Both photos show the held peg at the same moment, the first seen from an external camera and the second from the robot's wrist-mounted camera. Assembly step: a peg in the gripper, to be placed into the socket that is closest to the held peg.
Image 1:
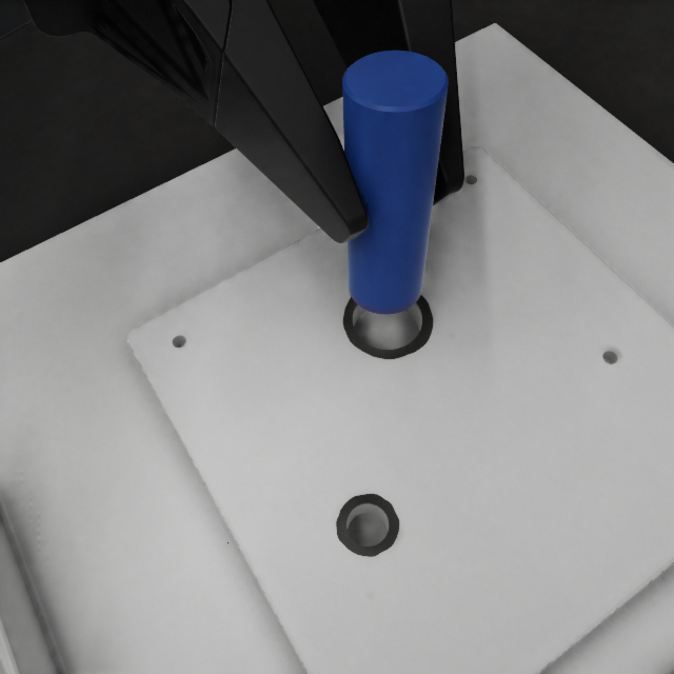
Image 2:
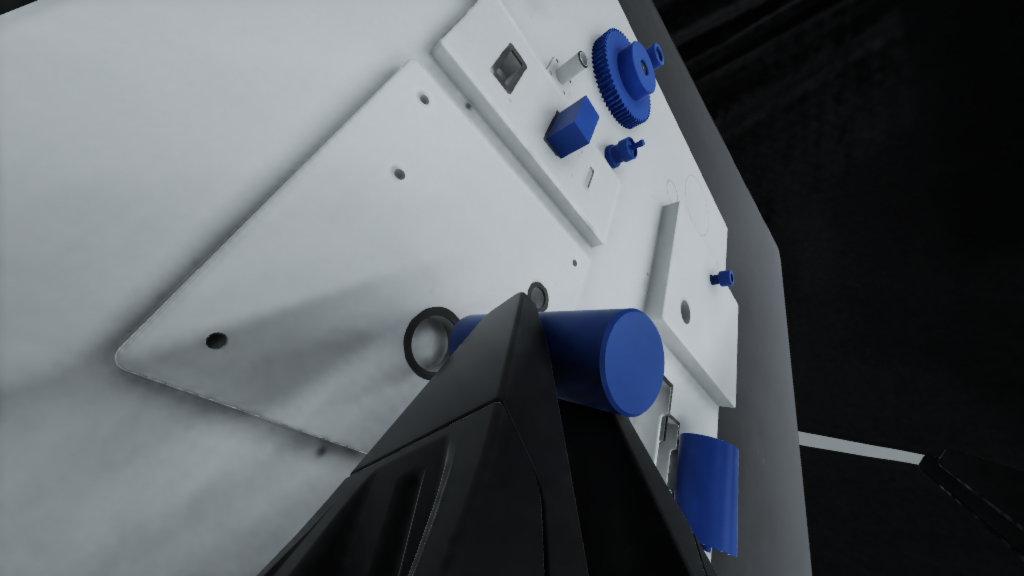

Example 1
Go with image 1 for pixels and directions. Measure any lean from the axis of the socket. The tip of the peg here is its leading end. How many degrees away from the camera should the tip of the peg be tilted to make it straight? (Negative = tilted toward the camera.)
7.3°
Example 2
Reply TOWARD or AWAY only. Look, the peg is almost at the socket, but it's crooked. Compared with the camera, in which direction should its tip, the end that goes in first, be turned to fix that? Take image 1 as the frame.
AWAY
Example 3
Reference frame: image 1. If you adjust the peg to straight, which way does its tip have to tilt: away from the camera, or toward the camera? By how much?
Away from the camera, 7.3 degrees
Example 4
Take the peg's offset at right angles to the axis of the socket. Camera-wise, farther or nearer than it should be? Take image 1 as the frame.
Nearer
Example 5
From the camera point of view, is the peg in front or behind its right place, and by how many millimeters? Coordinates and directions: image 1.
In front, 1.5 mm
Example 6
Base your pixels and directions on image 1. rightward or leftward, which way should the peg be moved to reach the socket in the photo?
rightward
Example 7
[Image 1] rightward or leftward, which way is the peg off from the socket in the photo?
leftward
